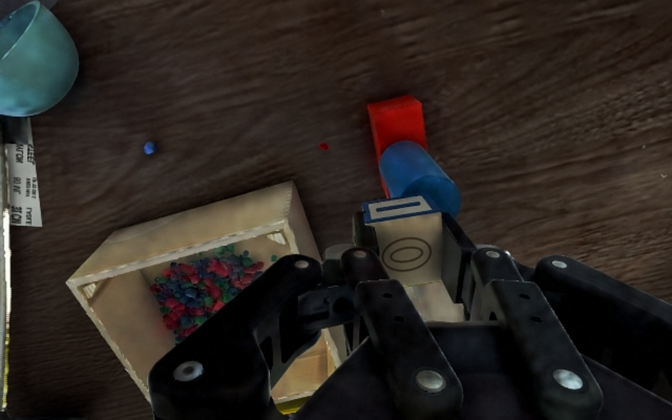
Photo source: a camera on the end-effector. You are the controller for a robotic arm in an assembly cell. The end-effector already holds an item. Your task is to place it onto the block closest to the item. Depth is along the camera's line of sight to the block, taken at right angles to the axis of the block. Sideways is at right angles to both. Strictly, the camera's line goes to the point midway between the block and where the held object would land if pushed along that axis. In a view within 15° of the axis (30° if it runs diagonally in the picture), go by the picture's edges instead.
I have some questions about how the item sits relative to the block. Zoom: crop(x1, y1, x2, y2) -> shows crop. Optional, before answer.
crop(280, 110, 520, 350)
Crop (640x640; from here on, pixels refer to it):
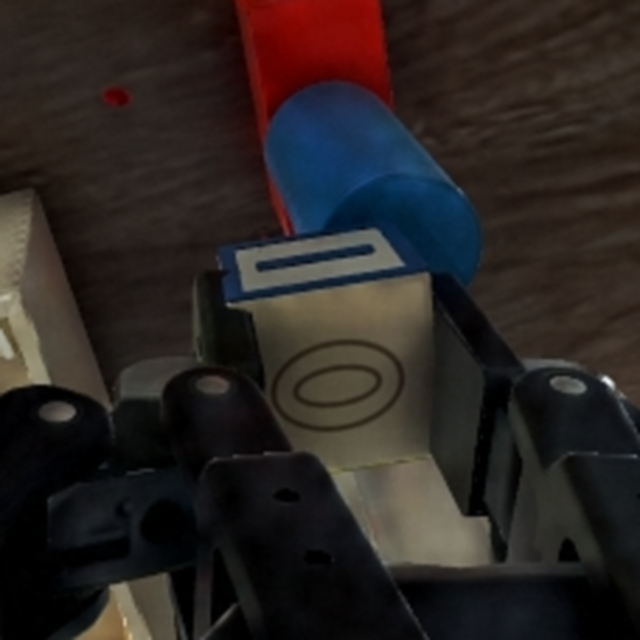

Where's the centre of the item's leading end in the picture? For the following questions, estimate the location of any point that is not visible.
(311, 317)

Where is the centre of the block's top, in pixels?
(399, 255)

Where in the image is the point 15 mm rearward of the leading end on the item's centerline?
(326, 350)

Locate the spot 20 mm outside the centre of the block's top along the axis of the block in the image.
(432, 308)

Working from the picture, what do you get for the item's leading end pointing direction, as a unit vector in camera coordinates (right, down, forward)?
[-0.02, -0.30, 0.95]

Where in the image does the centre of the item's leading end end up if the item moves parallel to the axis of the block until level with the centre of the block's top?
(306, 305)

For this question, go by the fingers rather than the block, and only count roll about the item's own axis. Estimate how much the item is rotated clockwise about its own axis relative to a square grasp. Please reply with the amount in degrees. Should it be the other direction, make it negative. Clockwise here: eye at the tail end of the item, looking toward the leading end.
-9

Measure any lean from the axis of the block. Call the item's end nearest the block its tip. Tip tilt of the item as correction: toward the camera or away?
As correction, the tip should be tilted 7° toward the camera.

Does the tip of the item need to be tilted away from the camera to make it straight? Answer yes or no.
no
